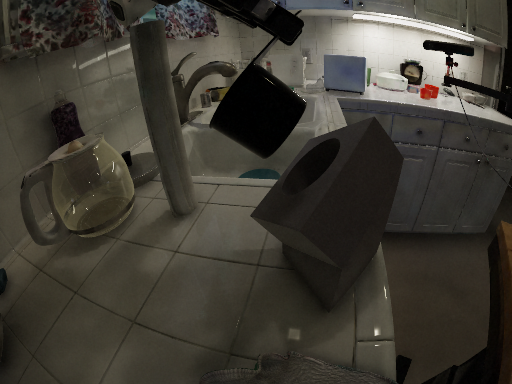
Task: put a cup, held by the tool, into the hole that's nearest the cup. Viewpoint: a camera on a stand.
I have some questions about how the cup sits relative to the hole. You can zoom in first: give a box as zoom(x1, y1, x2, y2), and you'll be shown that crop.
zoom(190, 30, 390, 230)
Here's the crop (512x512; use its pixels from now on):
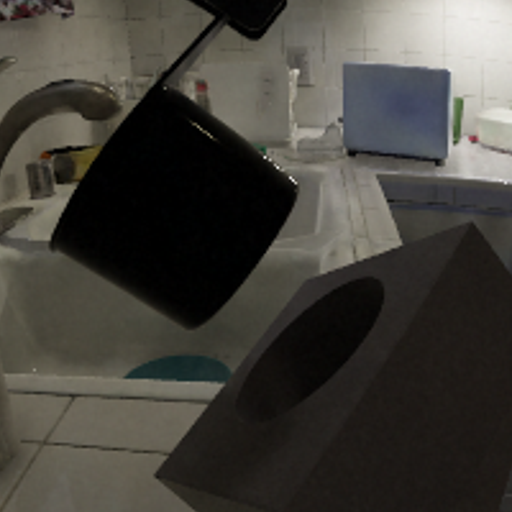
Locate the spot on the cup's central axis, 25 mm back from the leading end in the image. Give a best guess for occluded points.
[190, 218]
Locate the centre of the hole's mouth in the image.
[306, 347]
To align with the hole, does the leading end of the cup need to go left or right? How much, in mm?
Left, 7.3 mm
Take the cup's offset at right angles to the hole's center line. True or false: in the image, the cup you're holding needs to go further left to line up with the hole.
True
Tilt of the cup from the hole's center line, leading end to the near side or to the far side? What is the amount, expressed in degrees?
Near side, 1 degree
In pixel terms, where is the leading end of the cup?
[245, 257]
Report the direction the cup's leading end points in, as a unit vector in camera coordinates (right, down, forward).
[0.82, 0.54, 0.18]
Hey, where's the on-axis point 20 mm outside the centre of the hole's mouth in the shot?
[269, 310]
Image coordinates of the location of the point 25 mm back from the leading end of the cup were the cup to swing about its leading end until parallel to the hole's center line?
[197, 211]
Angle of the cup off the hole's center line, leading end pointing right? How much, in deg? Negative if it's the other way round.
9
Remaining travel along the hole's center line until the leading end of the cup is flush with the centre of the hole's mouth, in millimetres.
38.2 mm
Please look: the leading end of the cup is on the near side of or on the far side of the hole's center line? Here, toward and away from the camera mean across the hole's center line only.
Far side
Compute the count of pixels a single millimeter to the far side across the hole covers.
0.9
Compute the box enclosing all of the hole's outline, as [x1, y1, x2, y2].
[235, 277, 384, 424]
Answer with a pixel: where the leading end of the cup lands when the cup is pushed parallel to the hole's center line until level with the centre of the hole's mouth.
[313, 327]
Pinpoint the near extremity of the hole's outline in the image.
[331, 376]
